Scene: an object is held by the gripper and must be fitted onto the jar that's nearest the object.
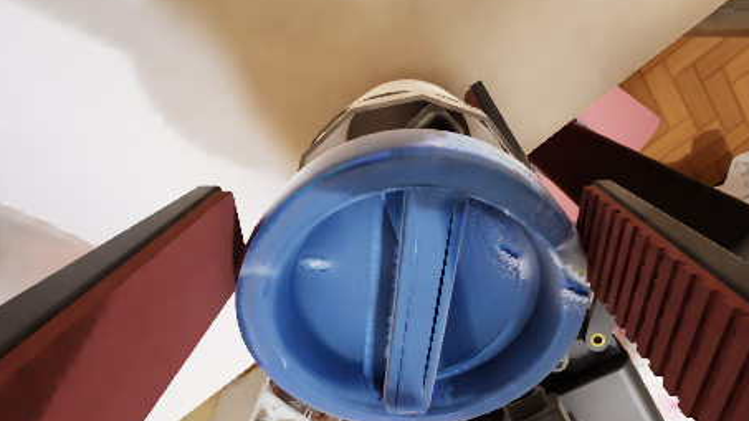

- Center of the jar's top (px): [415, 221]
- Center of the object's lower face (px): [418, 278]
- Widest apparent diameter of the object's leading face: 310 px
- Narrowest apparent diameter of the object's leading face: 253 px
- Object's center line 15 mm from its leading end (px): [420, 314]
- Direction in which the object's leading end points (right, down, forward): [-0.09, -0.47, 0.88]
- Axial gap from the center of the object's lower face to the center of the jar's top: 18 mm
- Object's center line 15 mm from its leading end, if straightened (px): [420, 311]
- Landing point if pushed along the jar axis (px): [417, 247]
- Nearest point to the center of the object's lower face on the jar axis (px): [416, 249]
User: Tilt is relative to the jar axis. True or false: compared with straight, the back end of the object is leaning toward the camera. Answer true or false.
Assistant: false
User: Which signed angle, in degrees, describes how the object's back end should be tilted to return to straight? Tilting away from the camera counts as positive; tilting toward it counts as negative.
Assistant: -3°
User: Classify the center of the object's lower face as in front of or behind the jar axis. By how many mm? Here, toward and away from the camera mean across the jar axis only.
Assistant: Behind, 10 mm
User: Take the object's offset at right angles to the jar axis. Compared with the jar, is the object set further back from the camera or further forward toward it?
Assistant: Further back
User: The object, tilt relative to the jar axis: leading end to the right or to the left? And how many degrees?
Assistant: 0°
